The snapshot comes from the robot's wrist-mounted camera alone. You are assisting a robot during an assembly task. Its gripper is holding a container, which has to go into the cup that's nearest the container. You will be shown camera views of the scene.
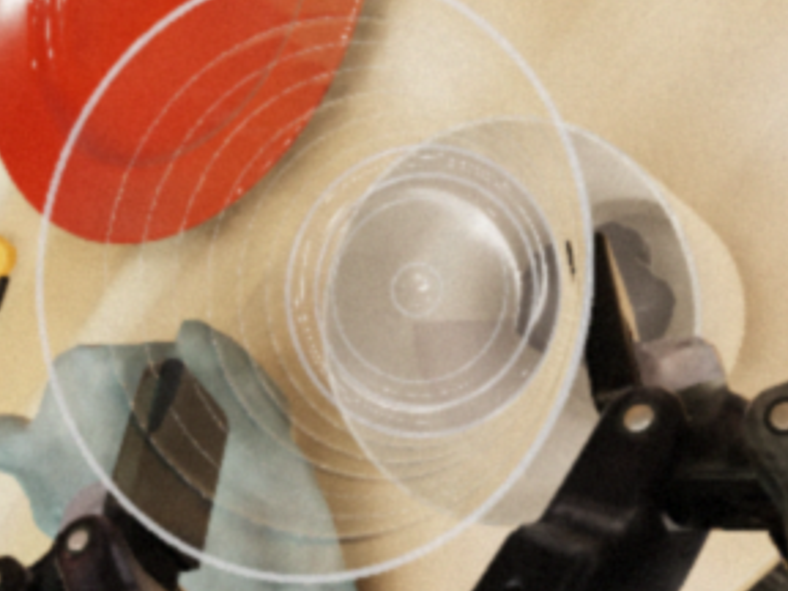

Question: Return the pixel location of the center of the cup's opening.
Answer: (494, 320)
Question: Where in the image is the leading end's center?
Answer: (422, 291)
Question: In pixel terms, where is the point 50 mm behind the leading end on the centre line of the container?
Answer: (319, 272)
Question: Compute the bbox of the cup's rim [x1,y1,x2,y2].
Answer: [327, 122, 695, 519]
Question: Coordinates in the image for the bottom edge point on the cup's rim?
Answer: (491, 519)
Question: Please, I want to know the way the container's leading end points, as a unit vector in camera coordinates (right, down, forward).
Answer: [0.37, 0.19, 0.91]
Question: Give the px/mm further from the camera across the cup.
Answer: 3.9
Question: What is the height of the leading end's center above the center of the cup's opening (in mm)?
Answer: 25 mm
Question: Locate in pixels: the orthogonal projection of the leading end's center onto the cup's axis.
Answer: (446, 322)
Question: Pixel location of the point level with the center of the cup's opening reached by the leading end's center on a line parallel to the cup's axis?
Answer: (472, 293)
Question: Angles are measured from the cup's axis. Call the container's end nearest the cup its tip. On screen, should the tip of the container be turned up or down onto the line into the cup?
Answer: up
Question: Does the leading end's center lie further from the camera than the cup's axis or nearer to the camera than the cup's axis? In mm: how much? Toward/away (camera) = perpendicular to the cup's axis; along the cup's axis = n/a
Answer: further, 6 mm
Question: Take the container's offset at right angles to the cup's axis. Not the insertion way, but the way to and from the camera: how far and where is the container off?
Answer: 6 mm too far from the camera
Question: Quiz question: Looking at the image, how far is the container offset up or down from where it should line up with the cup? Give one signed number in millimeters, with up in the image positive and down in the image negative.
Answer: +6 mm
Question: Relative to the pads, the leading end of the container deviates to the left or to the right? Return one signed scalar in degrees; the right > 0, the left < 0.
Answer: 3
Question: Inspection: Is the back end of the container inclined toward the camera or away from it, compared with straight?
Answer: The back end is inclined 8° toward the camera.
